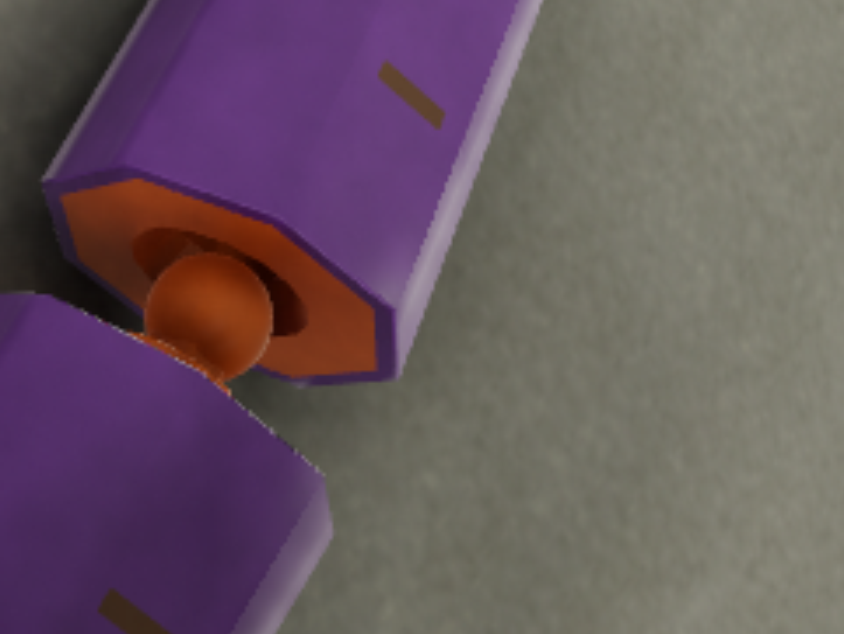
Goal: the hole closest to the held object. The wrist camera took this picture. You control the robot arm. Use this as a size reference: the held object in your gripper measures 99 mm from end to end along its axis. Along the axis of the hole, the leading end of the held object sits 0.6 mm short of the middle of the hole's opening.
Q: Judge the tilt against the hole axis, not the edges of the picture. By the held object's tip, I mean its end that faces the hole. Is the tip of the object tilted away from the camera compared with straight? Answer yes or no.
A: no
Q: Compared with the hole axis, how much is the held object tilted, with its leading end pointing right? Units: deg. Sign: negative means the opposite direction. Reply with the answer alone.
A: +5
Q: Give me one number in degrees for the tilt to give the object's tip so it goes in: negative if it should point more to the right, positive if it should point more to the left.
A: +5°
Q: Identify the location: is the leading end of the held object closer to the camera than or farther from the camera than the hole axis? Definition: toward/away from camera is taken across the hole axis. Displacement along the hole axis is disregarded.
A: closer
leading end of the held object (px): (240, 265)
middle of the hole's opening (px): (219, 282)
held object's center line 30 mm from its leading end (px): (58, 566)
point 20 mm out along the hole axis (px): (123, 478)
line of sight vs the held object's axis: 71°
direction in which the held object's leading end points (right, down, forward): [0.51, -0.77, 0.40]
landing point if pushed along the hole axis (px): (242, 260)
